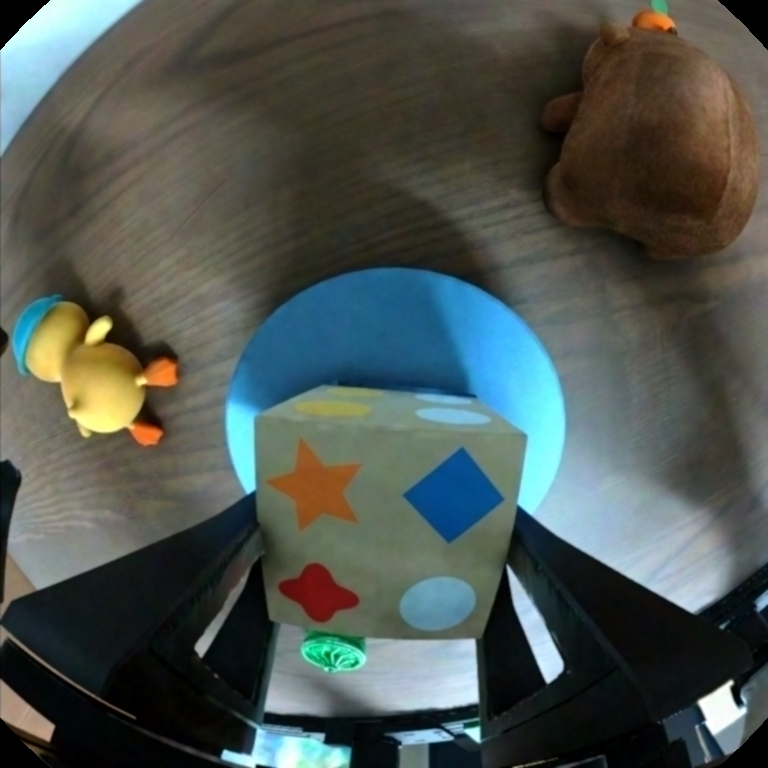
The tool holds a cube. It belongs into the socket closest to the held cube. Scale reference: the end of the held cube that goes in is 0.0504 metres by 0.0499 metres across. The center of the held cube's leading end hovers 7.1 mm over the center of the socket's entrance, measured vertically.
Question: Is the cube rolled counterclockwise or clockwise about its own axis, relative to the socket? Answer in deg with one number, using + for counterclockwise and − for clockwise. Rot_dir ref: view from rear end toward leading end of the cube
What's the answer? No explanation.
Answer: 1
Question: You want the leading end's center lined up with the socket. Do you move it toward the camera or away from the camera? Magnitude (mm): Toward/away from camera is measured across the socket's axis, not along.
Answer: away, 1 mm
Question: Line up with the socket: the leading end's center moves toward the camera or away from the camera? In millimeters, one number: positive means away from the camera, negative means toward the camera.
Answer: 1
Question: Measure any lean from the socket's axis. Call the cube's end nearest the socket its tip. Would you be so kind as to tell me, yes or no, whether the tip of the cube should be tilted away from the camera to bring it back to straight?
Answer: No
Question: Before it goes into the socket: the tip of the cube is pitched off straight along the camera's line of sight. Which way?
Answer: Away from the lens
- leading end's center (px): [391, 465]
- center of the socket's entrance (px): [392, 456]
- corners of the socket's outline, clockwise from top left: [321, 376], [480, 394], [451, 519], [319, 505]
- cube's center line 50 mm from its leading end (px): [382, 553]
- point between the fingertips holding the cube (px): [388, 493]
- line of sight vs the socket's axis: 30 deg
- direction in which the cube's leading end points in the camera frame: [0.05, -0.11, 0.99]
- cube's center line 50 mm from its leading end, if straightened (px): [381, 590]
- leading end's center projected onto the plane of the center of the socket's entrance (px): [392, 455]
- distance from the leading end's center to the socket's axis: 1 mm
